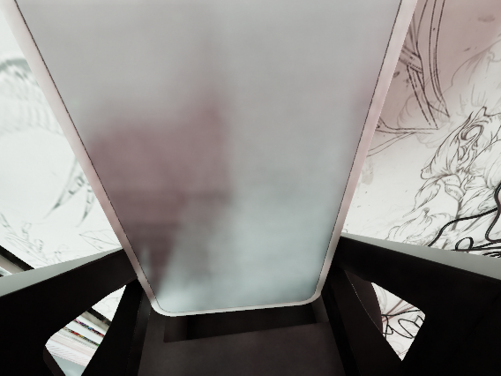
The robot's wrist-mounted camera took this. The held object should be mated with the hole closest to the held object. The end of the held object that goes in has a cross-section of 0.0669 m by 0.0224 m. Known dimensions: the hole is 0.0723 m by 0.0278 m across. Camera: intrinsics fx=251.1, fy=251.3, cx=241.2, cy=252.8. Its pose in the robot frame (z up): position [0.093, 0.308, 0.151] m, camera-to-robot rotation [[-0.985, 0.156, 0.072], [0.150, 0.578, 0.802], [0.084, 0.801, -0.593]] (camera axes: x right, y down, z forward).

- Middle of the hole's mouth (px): (241,302)
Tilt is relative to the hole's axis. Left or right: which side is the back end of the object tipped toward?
Right
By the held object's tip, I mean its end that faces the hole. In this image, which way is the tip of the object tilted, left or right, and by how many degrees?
Left, 9.2 degrees
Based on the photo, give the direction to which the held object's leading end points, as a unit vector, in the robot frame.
[0.13, 0.98, 0.14]
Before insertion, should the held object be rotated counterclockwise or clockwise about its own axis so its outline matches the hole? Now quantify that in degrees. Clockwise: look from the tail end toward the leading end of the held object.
Clockwise, 1.0 degrees
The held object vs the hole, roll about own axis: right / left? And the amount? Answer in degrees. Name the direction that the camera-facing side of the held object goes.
Right, 1.0 degrees
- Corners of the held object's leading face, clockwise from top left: (171,276), (298,266), (311,304), (165,317)
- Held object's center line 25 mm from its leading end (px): (234,249)
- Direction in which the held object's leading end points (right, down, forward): [0.03, 0.70, 0.71]
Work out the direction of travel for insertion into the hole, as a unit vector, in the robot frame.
[0.00, 1.00, 0.00]
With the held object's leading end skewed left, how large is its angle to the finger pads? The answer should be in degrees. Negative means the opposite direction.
-1.3
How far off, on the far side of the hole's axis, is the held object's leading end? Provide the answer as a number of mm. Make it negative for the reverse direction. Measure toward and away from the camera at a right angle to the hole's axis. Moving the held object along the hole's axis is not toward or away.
2.9
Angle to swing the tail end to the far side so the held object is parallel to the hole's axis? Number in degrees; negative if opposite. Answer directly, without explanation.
-6.3
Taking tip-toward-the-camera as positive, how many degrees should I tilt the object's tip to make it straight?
-6.3 degrees
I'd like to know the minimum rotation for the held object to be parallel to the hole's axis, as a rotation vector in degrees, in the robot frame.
[-8, 0, 8]
